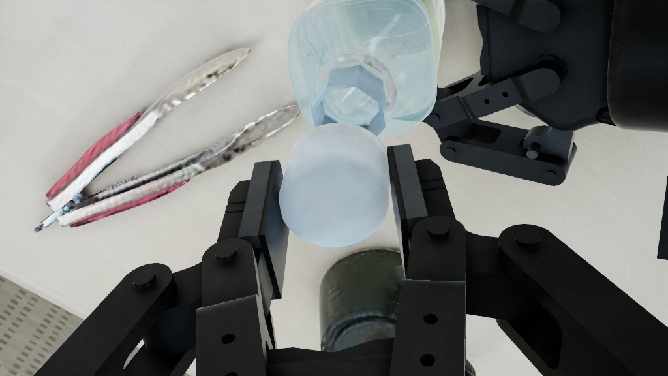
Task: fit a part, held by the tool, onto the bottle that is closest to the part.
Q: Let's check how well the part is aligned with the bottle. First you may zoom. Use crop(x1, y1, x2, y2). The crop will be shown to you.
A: crop(250, 30, 450, 230)
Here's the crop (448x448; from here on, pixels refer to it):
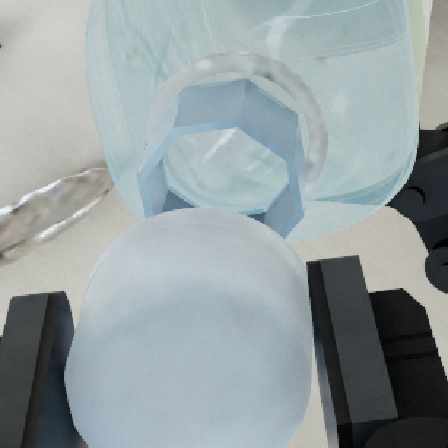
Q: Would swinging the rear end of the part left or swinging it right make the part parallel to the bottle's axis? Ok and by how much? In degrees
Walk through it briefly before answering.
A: Leading end at (199, 310)
20 mm back along its center line: (200, 392)
If it were straight, that would be at (184, 394)
The difference has a component of 15.6 px right
At about 7.93 px/mm, that's 15.6 / 7.93 = 2.0 mm
Its rear end leans asin(2.0 / 20) = 6° that way, so its leading end points left
Answer: 6° left
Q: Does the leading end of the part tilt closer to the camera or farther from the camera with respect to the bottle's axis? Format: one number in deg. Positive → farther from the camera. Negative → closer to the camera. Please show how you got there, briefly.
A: Leading end at (199, 310)
20 mm back along its center line: (200, 392)
If it were straight, that would be at (184, 394)
The difference has a component of 4.6 px closer to the camera
At about 6.44 px/mm, that's 4.6 / 6.44 = 0.7 mm
Its rear end leans asin(0.7 / 20) = 2° that way, so its leading end points farther from the camera
Answer: 2
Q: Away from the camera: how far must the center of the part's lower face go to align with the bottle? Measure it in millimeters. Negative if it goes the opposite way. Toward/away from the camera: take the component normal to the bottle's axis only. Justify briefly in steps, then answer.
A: Leading end at (199, 310), bottle at (220, 196)
Gap along the axis ≈ 34.5 mm
Pushed straight on, it lands at (219, 197)
Its miss has a component of 1.2 px farther from the camera
Scale that way ≈ 5.58 px/mm
Offset = 1.2 / 5.58 = 0.2 mm
Answer: -0.2
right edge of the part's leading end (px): (312, 325)
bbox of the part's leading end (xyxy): [83, 206, 314, 405]
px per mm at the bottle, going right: 6.2
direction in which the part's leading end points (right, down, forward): [0.00, -0.54, 0.84]
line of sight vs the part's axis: 31°
